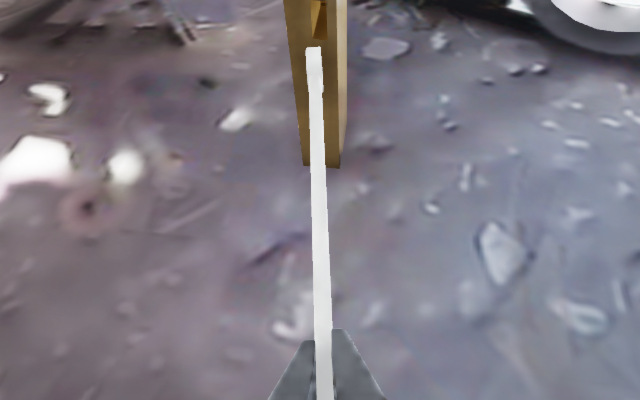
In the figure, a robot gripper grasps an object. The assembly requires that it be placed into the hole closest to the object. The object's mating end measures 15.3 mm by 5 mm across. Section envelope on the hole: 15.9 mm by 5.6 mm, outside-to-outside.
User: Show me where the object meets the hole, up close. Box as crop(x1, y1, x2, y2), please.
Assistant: crop(180, 0, 400, 220)
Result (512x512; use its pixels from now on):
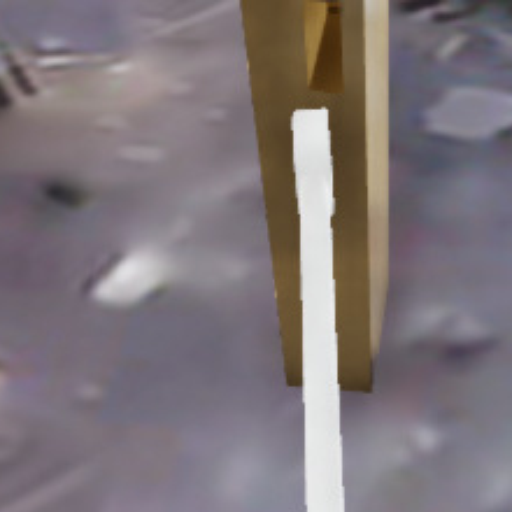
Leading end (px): [312, 130]
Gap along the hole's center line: 12 mm
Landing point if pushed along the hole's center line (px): [323, 82]
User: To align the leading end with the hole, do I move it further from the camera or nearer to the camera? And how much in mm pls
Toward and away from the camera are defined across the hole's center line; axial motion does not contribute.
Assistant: 6 mm nearer
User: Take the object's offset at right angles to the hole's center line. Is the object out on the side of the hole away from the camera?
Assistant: Yes
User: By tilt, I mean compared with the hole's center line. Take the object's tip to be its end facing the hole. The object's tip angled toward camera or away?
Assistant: away
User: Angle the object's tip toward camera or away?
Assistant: toward
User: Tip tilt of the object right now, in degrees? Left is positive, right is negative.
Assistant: +9.5°
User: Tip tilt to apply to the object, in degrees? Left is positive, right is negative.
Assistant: -9.5°
